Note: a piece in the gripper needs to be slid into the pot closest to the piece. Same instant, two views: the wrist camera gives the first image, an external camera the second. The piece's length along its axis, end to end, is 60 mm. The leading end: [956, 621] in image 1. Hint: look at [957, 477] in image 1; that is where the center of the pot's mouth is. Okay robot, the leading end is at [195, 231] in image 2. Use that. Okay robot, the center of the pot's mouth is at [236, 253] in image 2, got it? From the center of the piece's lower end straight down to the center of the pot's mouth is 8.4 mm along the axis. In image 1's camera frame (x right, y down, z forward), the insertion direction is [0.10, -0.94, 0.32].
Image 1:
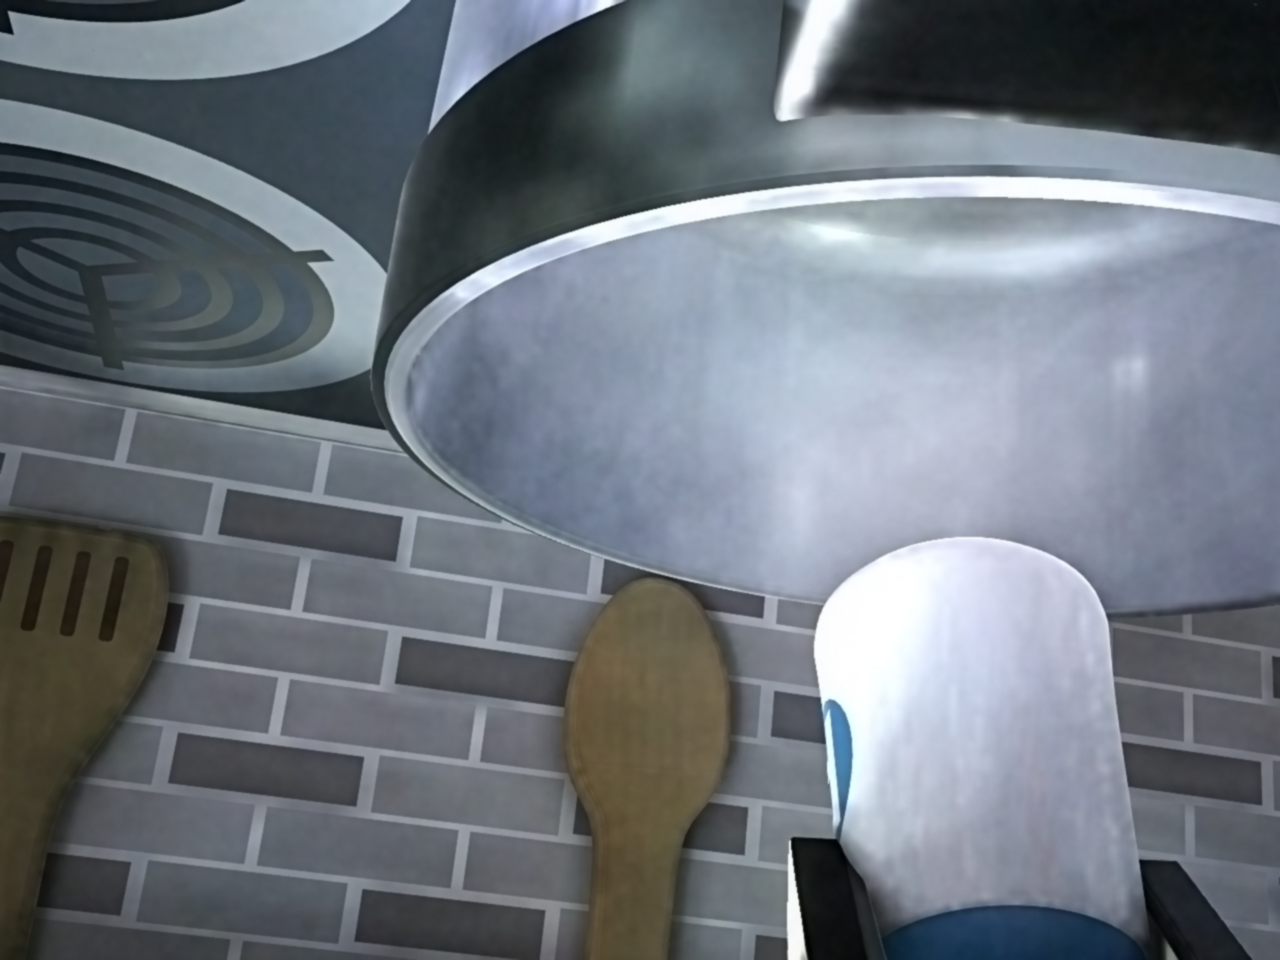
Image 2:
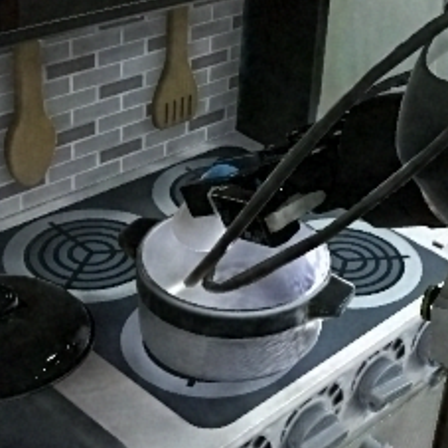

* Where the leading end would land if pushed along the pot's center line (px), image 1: [958, 554]
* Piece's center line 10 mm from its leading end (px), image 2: [201, 222]
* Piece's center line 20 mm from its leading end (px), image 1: [973, 759]
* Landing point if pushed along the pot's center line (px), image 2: [194, 242]
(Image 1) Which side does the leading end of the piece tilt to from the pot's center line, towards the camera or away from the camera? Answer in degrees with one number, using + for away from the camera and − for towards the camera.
26
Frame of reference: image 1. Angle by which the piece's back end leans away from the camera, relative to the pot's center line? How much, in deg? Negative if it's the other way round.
-26
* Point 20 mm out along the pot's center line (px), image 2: [238, 227]
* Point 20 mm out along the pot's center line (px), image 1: [950, 663]
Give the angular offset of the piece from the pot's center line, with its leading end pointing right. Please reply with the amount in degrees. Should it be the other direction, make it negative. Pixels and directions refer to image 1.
-7
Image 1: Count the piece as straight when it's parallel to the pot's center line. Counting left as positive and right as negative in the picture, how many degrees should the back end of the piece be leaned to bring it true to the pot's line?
7°
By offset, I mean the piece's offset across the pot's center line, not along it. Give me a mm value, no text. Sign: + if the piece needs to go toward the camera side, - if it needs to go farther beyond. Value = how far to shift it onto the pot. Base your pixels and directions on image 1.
29
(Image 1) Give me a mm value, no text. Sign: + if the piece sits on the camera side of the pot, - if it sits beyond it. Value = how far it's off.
-29
